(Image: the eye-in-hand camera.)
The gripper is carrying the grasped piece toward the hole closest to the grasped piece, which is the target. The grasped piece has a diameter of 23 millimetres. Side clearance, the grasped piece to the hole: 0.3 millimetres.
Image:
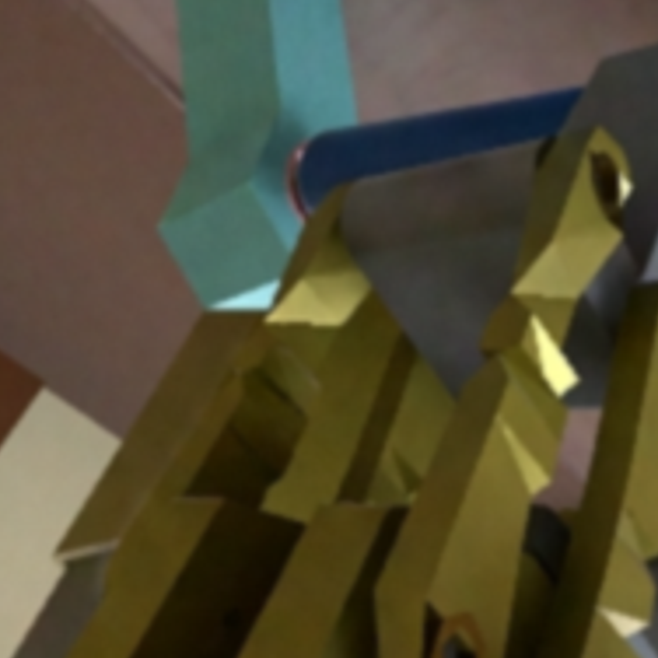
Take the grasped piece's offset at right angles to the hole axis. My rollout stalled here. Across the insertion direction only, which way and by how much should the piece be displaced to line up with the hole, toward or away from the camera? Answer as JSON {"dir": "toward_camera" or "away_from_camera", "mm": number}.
{"dir": "away_from_camera", "mm": 7}
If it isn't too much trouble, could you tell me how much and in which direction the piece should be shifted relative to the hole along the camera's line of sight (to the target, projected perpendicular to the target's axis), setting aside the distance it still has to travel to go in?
7 mm away from the camera
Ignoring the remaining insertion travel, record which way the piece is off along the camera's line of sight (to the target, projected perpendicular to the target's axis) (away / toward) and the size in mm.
Toward, 7 mm
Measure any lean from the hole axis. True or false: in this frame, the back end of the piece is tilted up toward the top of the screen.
False
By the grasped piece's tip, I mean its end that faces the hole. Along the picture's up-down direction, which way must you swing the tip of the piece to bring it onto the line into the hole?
Downward
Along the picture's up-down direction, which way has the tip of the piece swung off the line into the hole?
Upward
